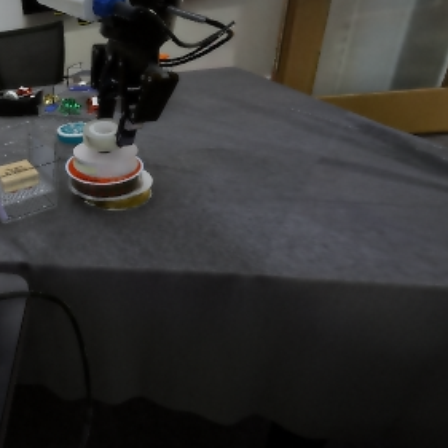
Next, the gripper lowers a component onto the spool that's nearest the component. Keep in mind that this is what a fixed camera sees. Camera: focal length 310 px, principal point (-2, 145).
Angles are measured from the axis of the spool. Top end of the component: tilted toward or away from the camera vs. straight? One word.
toward

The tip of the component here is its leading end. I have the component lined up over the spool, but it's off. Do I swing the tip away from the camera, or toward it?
Toward the camera.

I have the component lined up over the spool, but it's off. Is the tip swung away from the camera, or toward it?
Away from the camera.
